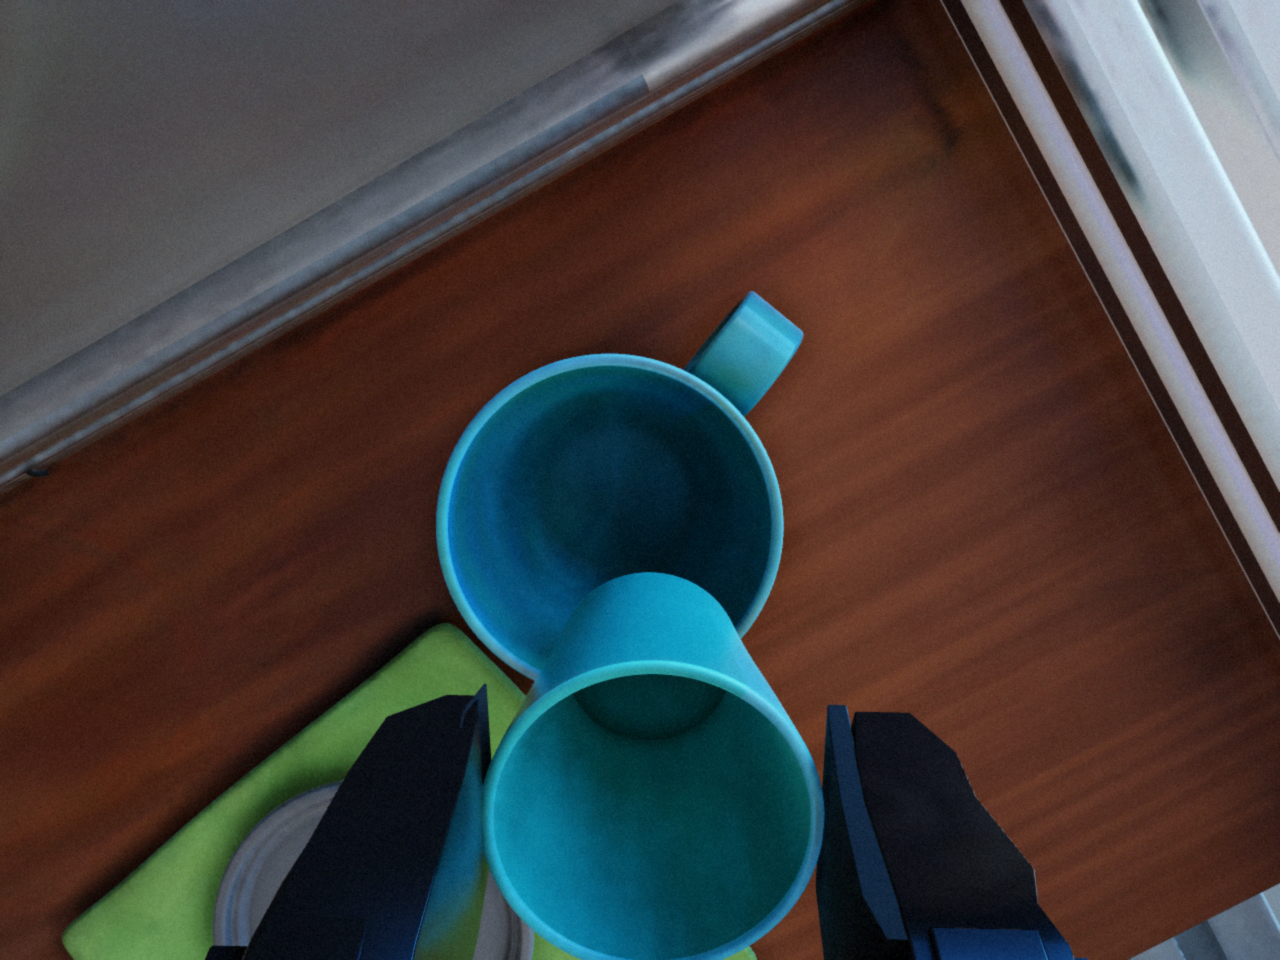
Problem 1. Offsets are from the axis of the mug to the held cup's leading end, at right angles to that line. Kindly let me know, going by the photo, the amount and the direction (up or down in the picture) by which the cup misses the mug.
Down, 20.7 mm

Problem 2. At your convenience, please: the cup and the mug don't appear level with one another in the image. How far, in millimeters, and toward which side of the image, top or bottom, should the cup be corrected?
Toward the top, 20.7 mm

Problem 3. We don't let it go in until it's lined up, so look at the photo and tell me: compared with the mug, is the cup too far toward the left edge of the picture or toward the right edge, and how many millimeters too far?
Toward the right edge, 6.6 mm

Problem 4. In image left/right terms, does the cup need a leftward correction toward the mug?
Yes

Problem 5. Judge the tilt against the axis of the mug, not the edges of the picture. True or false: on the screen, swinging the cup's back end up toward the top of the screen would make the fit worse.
False
